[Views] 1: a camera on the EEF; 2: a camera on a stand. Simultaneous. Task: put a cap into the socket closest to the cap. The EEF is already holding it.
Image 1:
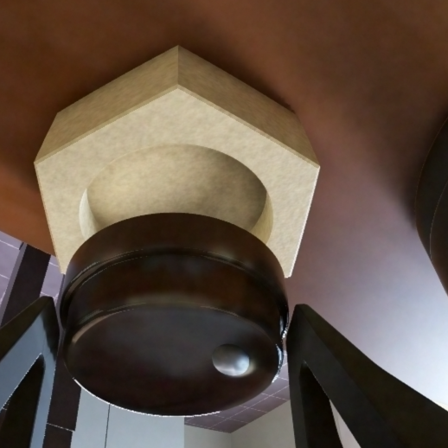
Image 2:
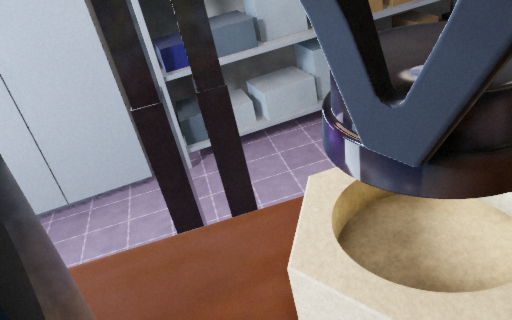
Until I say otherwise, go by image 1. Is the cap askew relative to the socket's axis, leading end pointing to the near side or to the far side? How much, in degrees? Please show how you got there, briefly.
Leading end at [174, 300]
20 mm back along its center line: [172, 359]
If it were straight, that would be at [173, 361]
The difference has a component of 1.9 px to the near side
At about 1.94 px/mm, that's 1.9 / 1.94 = 1.0 mm
Its rear end leans asin(1.0 / 20) = 3° that way, so its leading end points to the far side
=> far side, 3 degrees

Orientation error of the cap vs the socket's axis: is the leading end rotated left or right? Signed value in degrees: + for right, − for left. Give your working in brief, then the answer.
Leading end at [174, 300]
20 mm back along its center line: [172, 359]
If it were straight, that would be at [173, 361]
The difference has a component of 0.7 px left
At about 4.0 px/mm, that's 0.7 / 4.0 = 0.2 mm
Its rear end leans asin(0.2 / 20) = 1° that way, so its leading end points right
=> 1

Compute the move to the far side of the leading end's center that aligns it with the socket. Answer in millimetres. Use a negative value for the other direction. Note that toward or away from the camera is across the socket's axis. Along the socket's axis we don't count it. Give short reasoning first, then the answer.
Image 1: leading end at [174, 300], socket at [176, 226]
Image 2: leading end at [432, 131], socket at [432, 213]
Let g be the gap along the axis, d the offset away from image 1's camera, and s the offset to the right in image 1
s ≈ 0.0 mm
In image 1 it looks 20.5 mm out along the axis: 0.68 g + 0.73 d = 20.5
In image 2 it looks -0.2 mm across the axis (right is positive): -0.91 d - 0.41 s = -0.2
Solving: g = 29.9 mm, d = 0.2 mm
=> -0.2
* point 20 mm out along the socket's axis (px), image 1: [175, 272]
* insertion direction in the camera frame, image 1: [0.03, -0.65, 0.76]
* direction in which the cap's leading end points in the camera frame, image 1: [0.04, -0.61, 0.79]
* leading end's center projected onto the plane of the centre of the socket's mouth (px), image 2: [431, 213]
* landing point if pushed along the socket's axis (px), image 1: [176, 227]
